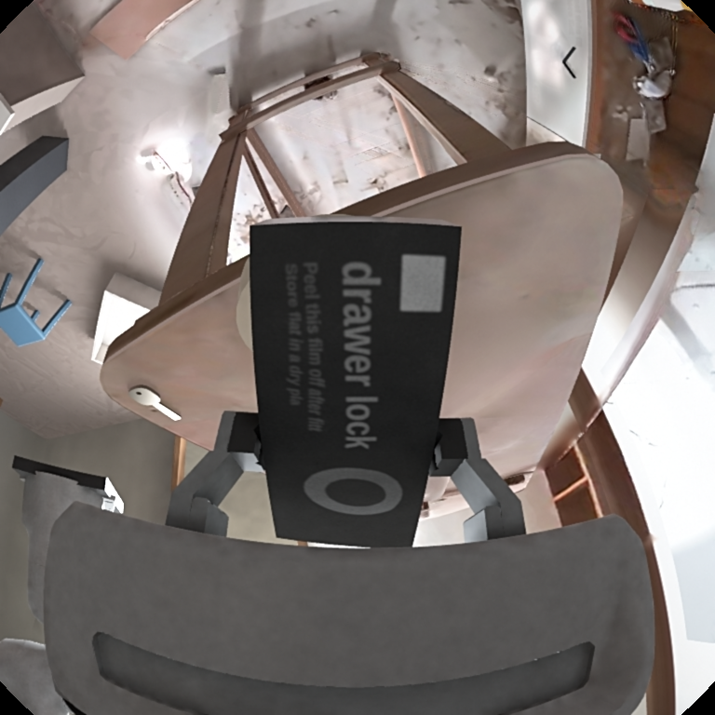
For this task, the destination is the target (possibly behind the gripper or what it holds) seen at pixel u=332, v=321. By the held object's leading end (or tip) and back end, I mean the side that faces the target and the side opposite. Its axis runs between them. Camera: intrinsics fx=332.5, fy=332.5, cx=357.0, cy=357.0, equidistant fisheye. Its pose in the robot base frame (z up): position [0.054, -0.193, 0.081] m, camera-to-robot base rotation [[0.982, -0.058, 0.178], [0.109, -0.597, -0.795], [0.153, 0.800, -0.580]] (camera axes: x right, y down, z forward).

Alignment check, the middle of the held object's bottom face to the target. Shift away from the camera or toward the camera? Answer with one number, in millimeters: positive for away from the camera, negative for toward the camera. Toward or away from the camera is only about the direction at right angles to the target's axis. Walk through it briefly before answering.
Leading end at (343, 414), target at (332, 321)
Gap along the axis ≈ 49.8 mm
Pushed straight on, it lands at (329, 320)
Its miss has a component of 1.2 px toward the camera
Scale that way ≈ 1.41 px/mm
Offset = 1.2 / 1.41 = 0.9 mm
=> 0.9

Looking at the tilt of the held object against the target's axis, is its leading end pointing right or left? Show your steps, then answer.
Leading end at (343, 414)
10 mm back along its center line: (342, 431)
If it were straight, that would be at (346, 437)
The difference has a component of 2.9 px left
At about 2.69 px/mm, that's 2.9 / 2.69 = 1.1 mm
Its back end leans asin(1.1 / 10) = 6° that way, so its leading end points right
=> Right

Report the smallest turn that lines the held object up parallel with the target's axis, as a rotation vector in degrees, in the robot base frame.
[25, 10, 0]

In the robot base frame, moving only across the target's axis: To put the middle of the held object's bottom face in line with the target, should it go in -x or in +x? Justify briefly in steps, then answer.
Move right ≈ 1.4 mm, along [0.99, 0.14, 0.00]
Move away from the camera ≈ 0.9 mm, along [0.14, -0.99, 0.00]
x: 1.4 × 0.99 + 0.9 × 0.14 = 1.5 mm
=> +x

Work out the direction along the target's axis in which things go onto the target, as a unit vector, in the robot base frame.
[0.00, 0.00, -1.00]

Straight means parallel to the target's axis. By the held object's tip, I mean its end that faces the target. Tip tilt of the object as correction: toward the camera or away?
As correction, the tip should be tilted 26° toward the camera.

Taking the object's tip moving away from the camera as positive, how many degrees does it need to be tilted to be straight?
-26°

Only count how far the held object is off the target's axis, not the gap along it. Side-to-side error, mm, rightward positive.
-1.4 mm

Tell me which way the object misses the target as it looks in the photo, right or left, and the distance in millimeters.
Left, 1.4 millimeters

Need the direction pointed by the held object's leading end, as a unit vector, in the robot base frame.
[0.17, -0.42, -0.89]
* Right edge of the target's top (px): (425, 309)
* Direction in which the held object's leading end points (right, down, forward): [-0.01, -0.47, 0.88]
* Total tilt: 27 deg
